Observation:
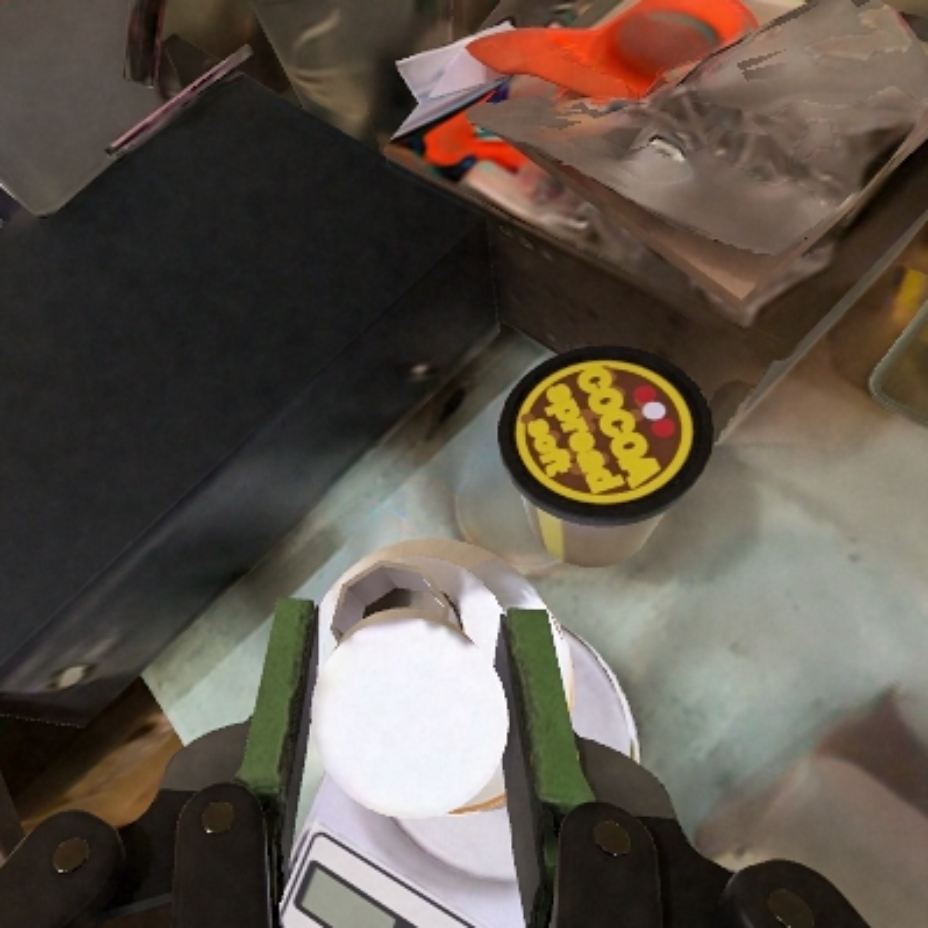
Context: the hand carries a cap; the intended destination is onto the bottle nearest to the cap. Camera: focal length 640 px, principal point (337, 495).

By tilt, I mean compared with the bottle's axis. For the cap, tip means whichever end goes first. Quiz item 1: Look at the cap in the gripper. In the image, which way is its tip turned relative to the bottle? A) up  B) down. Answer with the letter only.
A
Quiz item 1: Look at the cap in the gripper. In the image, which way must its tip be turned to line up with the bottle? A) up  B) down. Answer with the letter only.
B
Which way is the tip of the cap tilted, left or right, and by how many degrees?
Left, 11 degrees
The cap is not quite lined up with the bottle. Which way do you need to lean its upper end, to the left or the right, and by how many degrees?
To the left, 11°
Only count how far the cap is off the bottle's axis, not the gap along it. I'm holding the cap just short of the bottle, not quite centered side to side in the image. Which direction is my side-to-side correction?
Leftward.
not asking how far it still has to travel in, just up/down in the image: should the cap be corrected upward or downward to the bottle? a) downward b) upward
b
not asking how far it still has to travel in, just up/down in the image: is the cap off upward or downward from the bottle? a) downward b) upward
a
